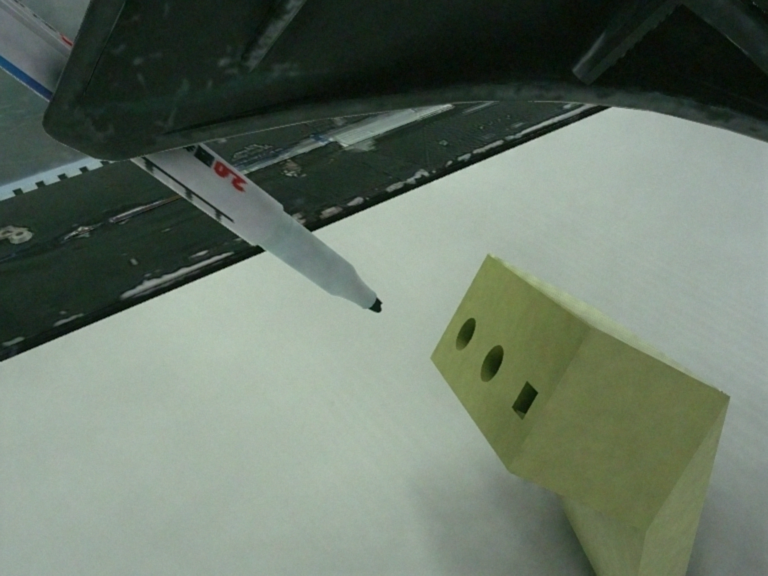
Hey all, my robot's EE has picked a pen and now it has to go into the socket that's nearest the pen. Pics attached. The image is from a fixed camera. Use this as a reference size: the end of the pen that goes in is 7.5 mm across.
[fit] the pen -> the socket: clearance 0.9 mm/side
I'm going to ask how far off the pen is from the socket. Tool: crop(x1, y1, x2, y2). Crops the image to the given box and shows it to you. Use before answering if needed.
crop(210, 120, 600, 510)
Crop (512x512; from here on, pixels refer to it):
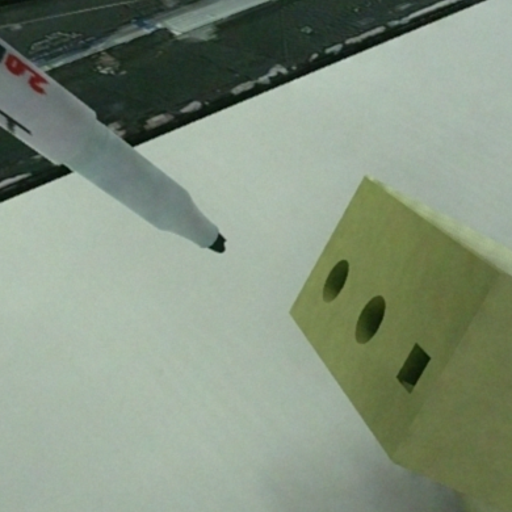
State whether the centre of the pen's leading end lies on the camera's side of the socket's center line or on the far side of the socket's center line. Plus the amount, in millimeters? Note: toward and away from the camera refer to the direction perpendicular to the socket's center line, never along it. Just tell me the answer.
Far side, 0.7 mm
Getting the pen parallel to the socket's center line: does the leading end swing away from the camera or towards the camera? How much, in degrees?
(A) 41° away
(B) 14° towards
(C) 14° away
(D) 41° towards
B
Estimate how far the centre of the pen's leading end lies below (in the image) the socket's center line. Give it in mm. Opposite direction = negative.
-0.3
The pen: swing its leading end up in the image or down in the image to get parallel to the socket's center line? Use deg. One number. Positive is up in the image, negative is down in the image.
10
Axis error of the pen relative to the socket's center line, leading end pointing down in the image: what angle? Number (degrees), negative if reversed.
10
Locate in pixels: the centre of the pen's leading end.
x=225, y=249
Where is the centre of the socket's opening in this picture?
x=370, y=319
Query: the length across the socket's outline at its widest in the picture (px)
53 px
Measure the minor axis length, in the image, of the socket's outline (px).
23 px
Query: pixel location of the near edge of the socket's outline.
x=380, y=324
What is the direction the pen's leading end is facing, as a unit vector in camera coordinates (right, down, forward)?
[0.69, 0.53, 0.50]
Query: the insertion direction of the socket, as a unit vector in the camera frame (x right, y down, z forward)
[0.86, 0.42, 0.28]
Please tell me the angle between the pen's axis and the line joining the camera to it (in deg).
59°
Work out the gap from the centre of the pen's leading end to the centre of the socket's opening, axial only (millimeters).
29.2 mm
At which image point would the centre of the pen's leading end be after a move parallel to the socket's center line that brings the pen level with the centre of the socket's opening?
x=369, y=317
